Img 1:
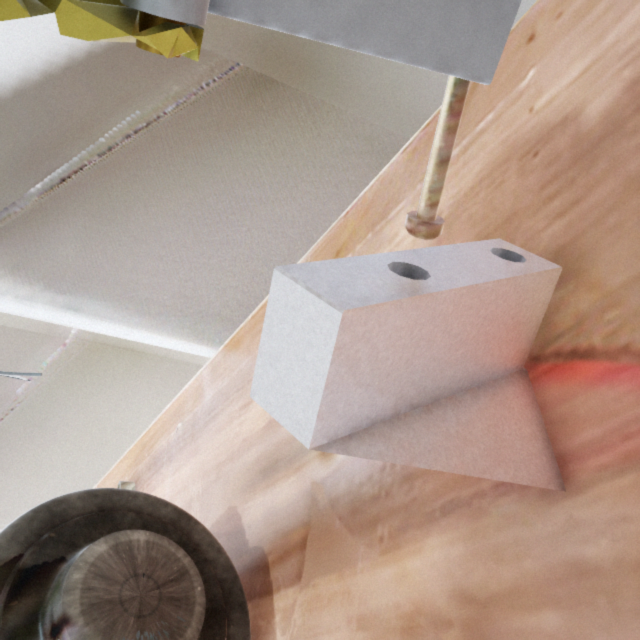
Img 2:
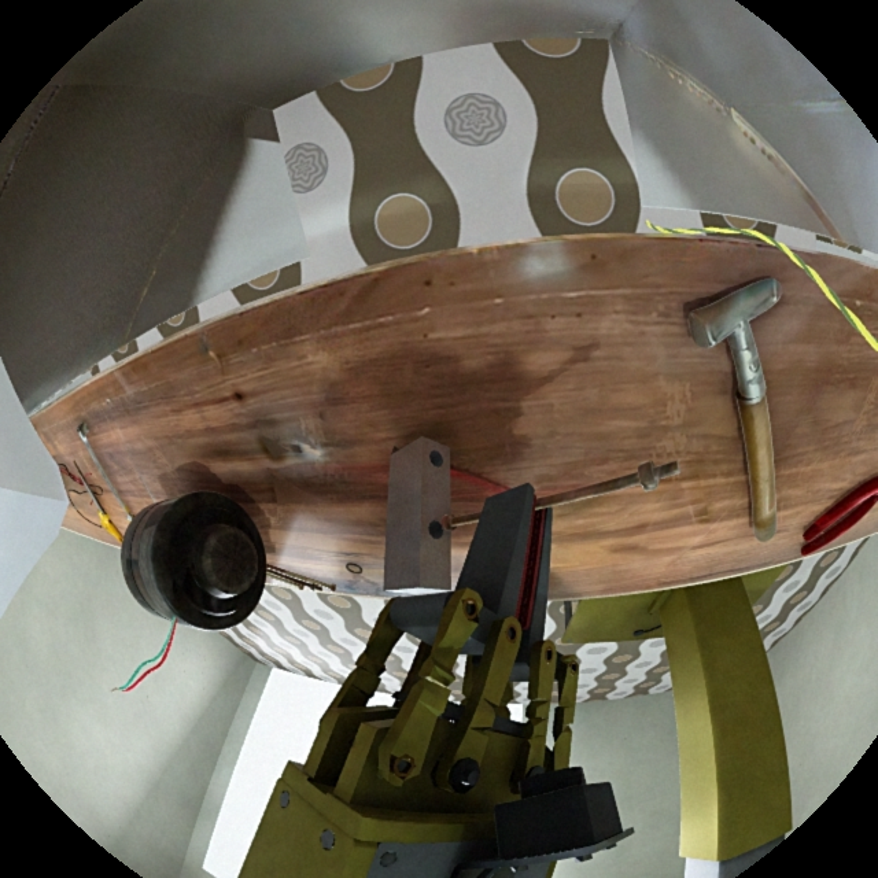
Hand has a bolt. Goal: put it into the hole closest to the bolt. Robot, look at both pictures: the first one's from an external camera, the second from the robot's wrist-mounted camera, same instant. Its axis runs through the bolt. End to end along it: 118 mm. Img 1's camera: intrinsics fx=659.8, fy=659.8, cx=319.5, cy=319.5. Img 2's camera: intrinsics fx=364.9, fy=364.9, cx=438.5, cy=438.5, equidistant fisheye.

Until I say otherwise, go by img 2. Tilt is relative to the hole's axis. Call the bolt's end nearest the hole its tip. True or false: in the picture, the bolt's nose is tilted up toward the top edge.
True
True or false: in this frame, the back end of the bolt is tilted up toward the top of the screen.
False
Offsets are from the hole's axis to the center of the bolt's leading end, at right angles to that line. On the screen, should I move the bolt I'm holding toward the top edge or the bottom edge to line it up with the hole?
bottom
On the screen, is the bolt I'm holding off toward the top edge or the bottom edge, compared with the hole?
top
